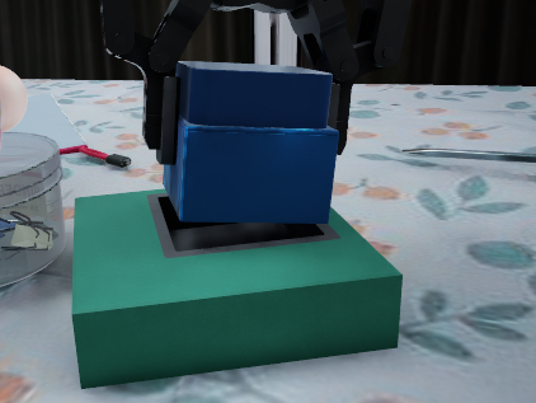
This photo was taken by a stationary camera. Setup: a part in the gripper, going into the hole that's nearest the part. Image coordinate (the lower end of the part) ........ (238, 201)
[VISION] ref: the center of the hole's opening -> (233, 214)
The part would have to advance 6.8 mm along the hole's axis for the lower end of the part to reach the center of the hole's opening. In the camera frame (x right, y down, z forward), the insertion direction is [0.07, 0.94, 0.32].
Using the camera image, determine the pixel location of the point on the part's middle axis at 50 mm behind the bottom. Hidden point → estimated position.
(247, 91)
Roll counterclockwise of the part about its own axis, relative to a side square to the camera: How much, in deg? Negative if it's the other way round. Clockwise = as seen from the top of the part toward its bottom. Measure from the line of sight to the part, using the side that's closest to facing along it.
15
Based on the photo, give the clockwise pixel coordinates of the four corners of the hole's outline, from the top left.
(157, 197), (279, 184), (325, 234), (175, 251)
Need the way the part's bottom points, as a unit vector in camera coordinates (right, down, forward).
[-0.05, 0.97, 0.23]
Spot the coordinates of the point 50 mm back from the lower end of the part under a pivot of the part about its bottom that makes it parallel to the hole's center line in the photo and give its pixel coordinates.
(235, 93)
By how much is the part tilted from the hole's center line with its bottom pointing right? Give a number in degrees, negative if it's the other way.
-6
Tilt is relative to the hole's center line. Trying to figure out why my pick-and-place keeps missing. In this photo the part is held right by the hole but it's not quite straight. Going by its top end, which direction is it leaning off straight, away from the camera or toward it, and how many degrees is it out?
Away from the camera, 6°
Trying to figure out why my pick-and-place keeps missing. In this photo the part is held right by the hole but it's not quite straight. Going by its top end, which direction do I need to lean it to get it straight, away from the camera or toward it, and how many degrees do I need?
Toward the camera, 6°
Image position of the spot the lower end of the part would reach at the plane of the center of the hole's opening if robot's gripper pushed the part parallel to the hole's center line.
(238, 215)
